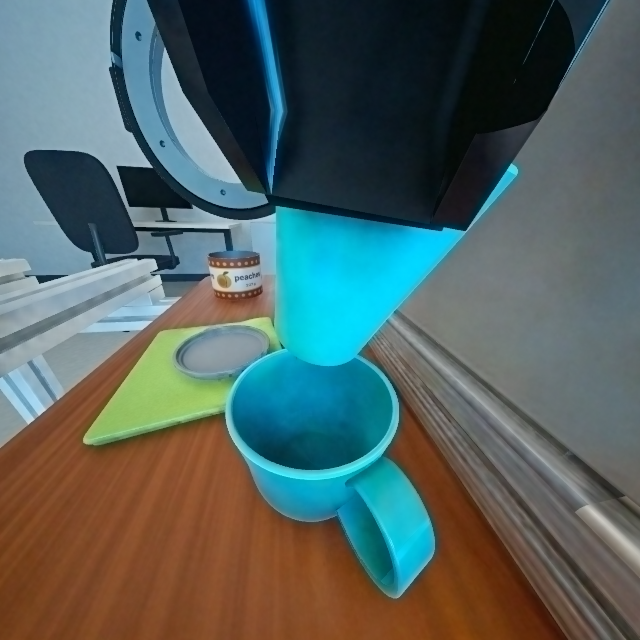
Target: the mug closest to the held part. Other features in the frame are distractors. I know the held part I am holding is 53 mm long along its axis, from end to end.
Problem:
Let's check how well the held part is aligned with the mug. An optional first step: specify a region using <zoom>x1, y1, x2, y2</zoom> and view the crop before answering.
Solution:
<zoom>80, 130, 470, 520</zoom>
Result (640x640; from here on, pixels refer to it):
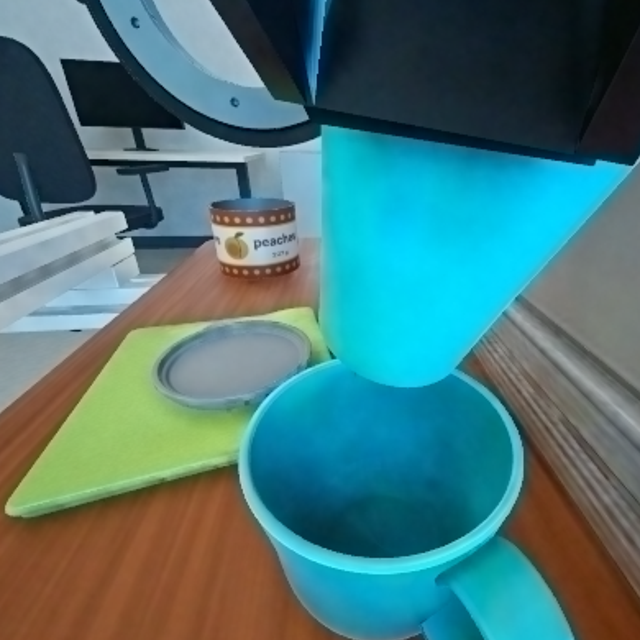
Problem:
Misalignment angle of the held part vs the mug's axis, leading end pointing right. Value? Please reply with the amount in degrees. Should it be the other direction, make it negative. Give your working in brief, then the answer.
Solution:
Leading end at [391, 328]
30 mm back along its center line: [443, 194]
If it were straight, that would be at [396, 172]
The difference has a component of 44.2 px right
At about 6.24 px/mm, that's 44.2 / 6.24 = 7.1 mm
Its back end leans asin(7.1 / 30) = 14° that way, so its leading end points left
Answer: -14
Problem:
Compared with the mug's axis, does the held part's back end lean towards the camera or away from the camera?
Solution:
Towards
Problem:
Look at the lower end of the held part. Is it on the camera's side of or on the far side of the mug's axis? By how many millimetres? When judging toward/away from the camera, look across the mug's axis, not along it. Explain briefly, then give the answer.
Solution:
Leading end at [391, 328], mug at [383, 423]
Gap along the axis ≈ 20.4 mm
Pushed straight in, it lands at [389, 406]
Its miss has a component of 17.7 px away from the camera
Scale that way ≈ 3.1 px/mm
Offset = 17.7 / 3.1 = 5.7 mm
Answer: 5.7 mm to the far side
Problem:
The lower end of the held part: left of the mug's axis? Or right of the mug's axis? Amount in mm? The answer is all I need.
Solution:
1.3 mm right
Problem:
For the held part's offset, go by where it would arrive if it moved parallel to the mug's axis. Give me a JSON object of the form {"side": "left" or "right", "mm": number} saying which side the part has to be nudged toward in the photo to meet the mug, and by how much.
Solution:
{"side": "left", "mm": 1.3}
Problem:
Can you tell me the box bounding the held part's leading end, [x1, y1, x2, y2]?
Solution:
[318, 280, 460, 390]
